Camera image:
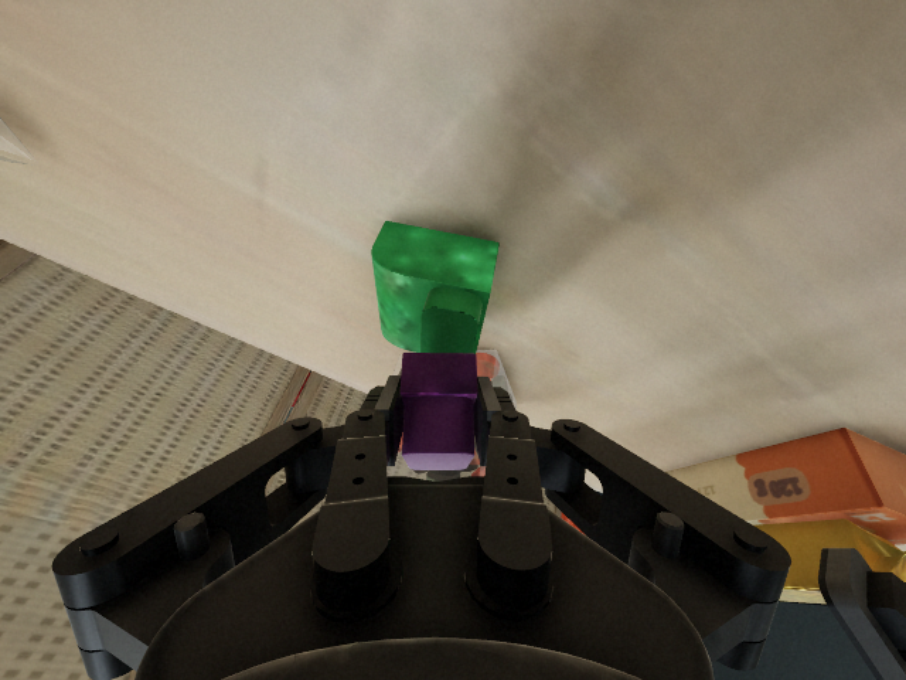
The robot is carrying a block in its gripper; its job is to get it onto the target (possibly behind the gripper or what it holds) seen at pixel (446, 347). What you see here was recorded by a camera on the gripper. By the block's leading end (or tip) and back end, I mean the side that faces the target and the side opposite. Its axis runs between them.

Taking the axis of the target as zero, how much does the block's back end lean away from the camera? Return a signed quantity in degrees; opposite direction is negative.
10
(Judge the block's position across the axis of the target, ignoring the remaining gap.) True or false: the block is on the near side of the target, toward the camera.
False
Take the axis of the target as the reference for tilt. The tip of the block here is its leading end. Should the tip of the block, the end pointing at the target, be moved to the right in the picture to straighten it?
Yes
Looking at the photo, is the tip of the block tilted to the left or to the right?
To the left.
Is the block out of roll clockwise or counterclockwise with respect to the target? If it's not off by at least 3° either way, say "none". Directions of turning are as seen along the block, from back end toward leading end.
none
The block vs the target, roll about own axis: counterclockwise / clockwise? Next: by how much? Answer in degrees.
1° counterclockwise
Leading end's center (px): (439, 378)
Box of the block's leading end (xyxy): [402, 352, 476, 397]
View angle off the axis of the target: 55°
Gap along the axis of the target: 17.4 mm
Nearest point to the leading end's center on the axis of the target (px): (439, 376)
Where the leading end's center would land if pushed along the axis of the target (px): (446, 350)
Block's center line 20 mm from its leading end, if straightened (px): (429, 416)
